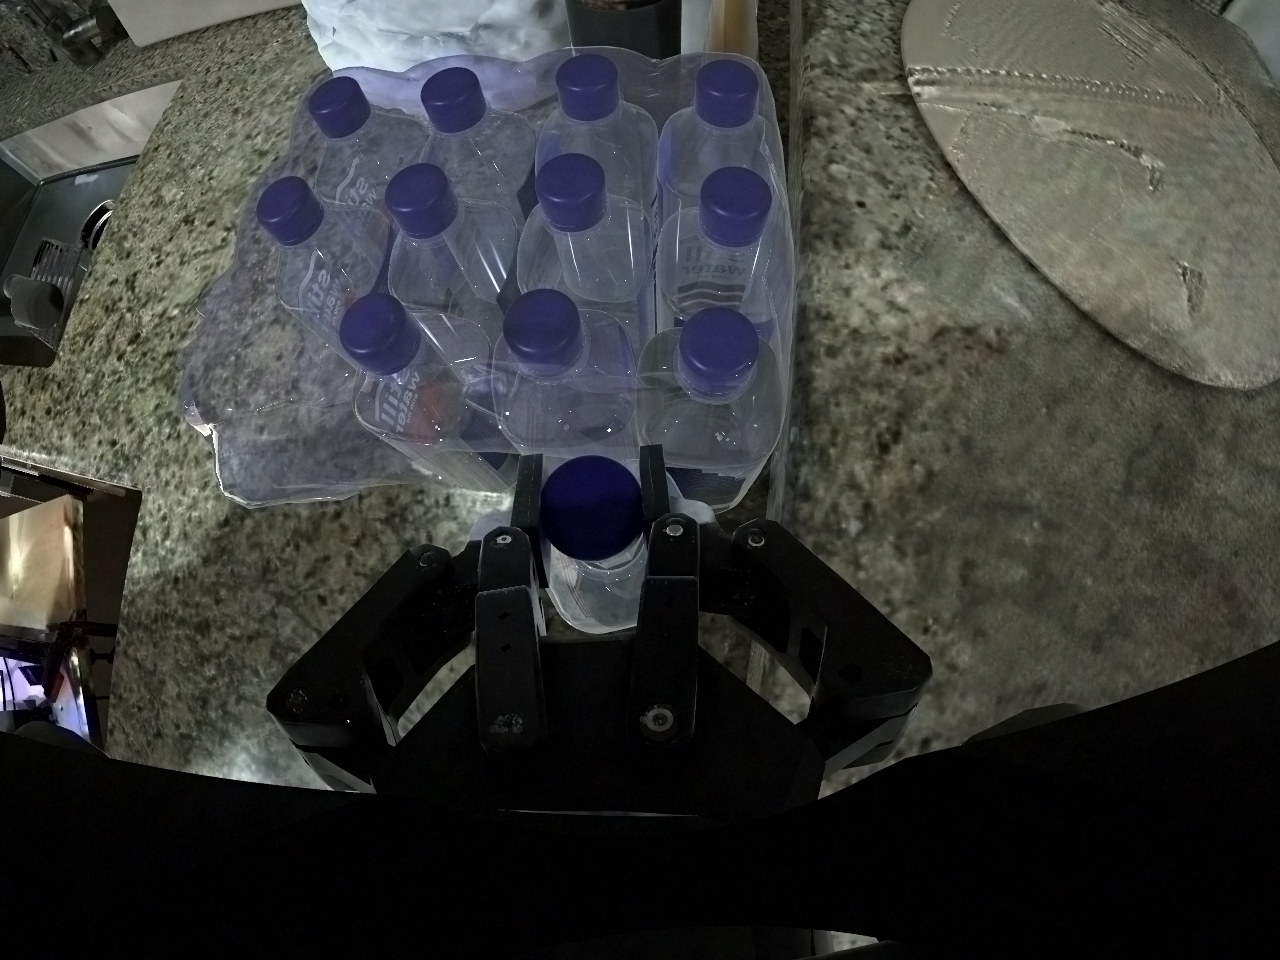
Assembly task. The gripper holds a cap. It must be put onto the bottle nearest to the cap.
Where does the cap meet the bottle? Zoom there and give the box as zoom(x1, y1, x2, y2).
zoom(520, 440, 680, 600)
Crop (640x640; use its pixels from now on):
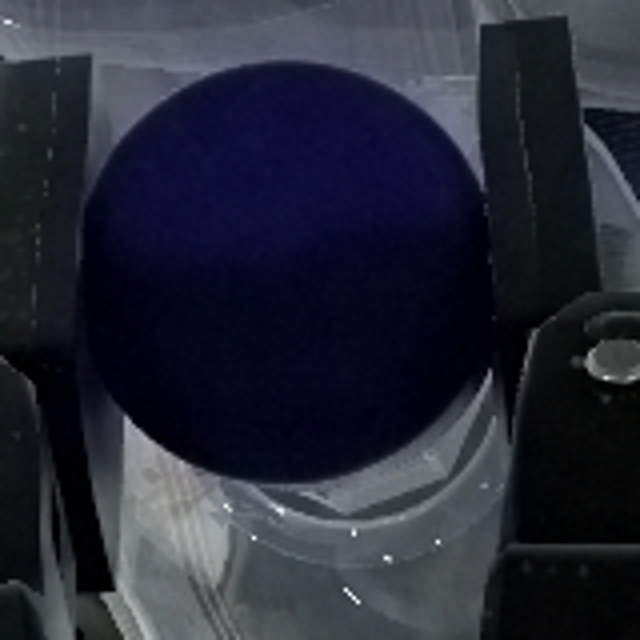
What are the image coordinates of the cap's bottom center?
(308, 295)
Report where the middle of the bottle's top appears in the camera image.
(334, 348)
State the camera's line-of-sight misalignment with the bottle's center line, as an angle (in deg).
9.2
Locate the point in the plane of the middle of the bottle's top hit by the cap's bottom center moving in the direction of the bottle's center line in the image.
(324, 320)
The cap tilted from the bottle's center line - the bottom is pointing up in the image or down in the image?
up
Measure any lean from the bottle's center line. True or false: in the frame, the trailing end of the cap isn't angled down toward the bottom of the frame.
False
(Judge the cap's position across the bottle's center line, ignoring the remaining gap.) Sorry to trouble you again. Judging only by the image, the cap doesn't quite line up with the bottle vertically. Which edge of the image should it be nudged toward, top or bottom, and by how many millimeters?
Bottom, 2.2 mm
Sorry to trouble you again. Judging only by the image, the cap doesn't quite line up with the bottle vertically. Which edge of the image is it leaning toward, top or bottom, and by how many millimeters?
Top, 2.2 mm
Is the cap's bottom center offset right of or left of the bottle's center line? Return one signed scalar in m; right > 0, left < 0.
-0.0009
